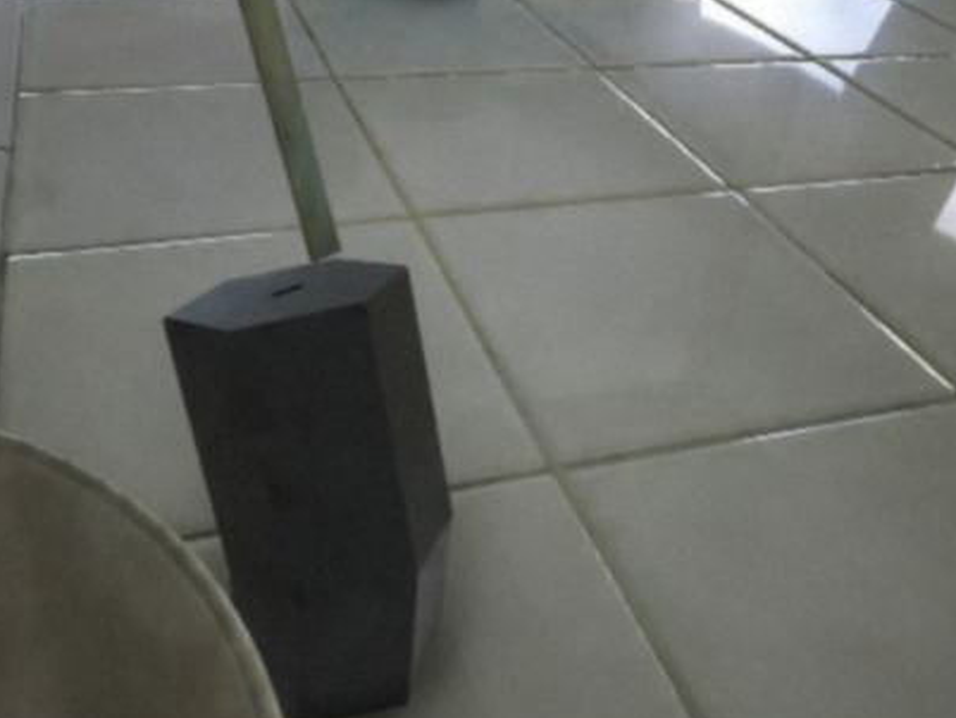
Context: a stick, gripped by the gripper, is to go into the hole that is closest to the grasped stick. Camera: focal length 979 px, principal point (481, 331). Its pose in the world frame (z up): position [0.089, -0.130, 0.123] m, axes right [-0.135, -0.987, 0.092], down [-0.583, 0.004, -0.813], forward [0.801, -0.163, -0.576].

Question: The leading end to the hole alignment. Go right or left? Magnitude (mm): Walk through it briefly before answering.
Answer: Leading end at (326, 256), hole at (287, 290)
Gap along the axis ≈ 5.0 mm
Pushed straight in, it lands at (333, 290)
Its miss has a component of 44.6 px right
Scale that way ≈ 7.06 px/mm
Offset = 44.6 / 7.06 = 6.3 mm
Final answer: 6.3 mm left
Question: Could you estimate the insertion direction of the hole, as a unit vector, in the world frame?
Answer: [-0.33, -0.20, -0.93]
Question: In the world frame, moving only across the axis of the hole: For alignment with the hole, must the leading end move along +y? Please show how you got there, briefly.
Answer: Move right ≈ -6.3 mm, along [0.12, -0.98, 0.16]
Move to the far side ≈ 5.5 mm, along [0.94, 0.06, -0.34]
y: -6.3 × -0.98 + 5.5 × 0.06 = 6.5 mm
Final answer: yes
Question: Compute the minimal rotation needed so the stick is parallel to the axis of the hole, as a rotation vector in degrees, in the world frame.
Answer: [3, 4, -2]
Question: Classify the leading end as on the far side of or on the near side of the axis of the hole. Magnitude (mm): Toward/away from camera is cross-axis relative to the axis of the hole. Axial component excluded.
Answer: 5.5 mm to the near side
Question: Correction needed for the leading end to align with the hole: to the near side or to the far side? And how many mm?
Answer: 5.5 mm to the far side
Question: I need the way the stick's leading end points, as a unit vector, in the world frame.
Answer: [-0.25, -0.25, -0.94]
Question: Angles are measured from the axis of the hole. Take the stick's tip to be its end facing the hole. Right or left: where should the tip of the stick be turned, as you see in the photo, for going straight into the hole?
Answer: left
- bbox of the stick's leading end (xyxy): [310, 249, 342, 262]
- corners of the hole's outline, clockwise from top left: (268, 295), (299, 284), (307, 285), (275, 296)
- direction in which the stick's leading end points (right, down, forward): [0.19, 0.91, 0.38]
